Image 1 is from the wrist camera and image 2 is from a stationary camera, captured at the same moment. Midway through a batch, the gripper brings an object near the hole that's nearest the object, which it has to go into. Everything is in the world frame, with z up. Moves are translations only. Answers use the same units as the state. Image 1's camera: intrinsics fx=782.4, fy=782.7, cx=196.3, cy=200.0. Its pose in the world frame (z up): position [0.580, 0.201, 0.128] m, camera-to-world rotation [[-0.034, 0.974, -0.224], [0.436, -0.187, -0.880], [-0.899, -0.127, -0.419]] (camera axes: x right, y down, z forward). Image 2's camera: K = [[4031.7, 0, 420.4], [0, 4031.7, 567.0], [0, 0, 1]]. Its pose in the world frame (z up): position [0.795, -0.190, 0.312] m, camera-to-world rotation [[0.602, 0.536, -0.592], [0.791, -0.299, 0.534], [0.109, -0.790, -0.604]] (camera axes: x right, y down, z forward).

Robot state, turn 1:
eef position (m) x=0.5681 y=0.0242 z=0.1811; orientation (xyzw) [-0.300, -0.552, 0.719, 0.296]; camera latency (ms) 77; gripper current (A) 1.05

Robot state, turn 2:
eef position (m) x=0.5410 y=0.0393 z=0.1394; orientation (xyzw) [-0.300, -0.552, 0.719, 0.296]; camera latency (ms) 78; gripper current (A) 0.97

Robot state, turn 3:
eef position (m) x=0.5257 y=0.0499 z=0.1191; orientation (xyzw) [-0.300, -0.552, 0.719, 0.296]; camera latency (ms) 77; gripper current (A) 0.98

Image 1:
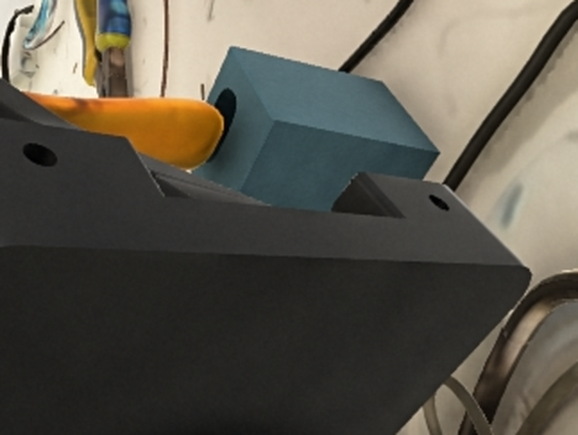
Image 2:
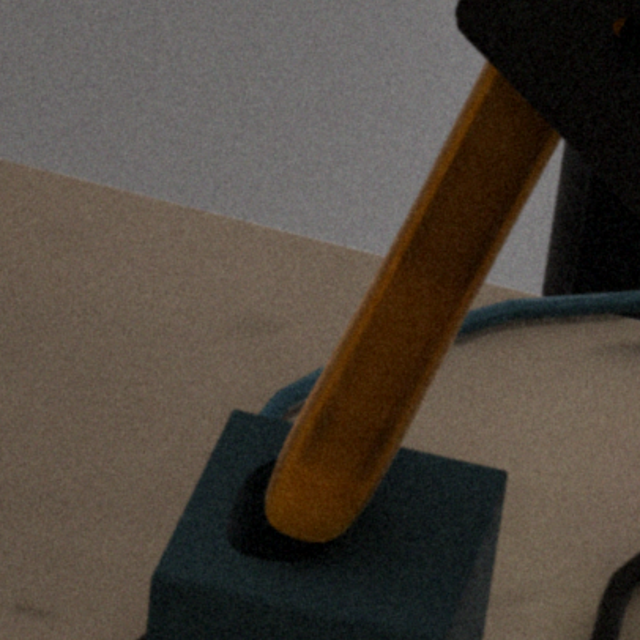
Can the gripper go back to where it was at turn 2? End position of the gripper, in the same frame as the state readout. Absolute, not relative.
x=0.5410 y=0.0393 z=0.1394

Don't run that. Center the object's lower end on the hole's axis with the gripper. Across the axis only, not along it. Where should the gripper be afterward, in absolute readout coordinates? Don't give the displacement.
x=0.5226 y=0.0507 z=0.1191

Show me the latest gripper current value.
0.98 A
